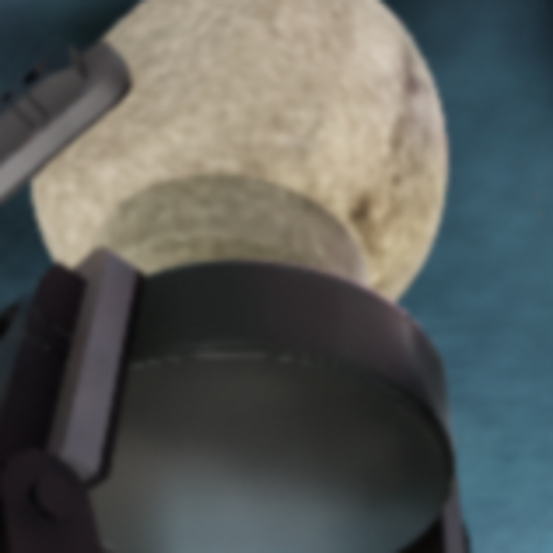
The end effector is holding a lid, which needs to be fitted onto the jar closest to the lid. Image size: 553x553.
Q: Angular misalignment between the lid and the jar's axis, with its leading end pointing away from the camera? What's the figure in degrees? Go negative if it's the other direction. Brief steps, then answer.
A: If it were straight, the lid would be seen about 51° from end-on
It's seen about 50° from end-on
Its tail end leans 51 - 50 = 1° towards the camera, so its leading end points away from the camera
Answer: 1
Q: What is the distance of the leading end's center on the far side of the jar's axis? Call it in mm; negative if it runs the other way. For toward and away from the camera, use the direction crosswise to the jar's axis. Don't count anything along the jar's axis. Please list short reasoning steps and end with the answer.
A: Leading end at (252, 396), jar at (218, 344)
Gap along the axis ≈ 24.4 mm
Pushed straight on, it lands at (261, 287)
Its miss has a component of 61.3 px towards the camera
Scale that way ≈ 3.79 px/mm
Offset = 61.3 / 3.79 = 16.2 mm
Answer: -16.2
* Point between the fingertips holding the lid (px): (252, 405)
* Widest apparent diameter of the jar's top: 296 px
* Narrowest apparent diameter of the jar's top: 194 px
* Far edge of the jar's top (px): (210, 433)
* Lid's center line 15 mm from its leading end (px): (247, 473)
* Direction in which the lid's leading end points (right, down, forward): [0.03, -0.53, 0.85]
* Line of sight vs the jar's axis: 49 degrees
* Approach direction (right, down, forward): [0.05, -0.55, 0.83]
